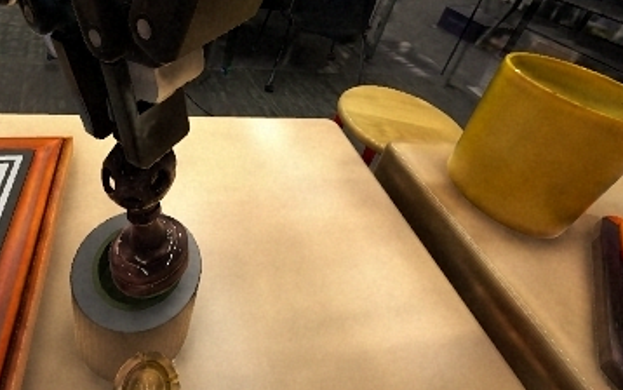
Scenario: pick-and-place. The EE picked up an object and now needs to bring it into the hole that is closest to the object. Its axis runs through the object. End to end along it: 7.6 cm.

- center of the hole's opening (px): (138, 262)
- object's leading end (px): (150, 261)
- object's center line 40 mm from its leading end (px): (139, 182)
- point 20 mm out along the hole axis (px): (141, 230)
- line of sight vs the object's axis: 39°
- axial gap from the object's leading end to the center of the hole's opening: 5.7 mm
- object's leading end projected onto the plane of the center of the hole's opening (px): (150, 269)
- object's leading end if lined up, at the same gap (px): (139, 253)
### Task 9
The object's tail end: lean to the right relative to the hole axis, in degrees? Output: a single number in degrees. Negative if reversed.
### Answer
-10
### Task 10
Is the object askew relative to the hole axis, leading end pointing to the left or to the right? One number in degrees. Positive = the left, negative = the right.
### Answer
-10
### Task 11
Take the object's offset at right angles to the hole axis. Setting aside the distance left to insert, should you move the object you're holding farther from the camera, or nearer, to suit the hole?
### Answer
Farther
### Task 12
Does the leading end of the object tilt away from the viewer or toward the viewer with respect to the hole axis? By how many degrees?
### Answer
toward, 6°
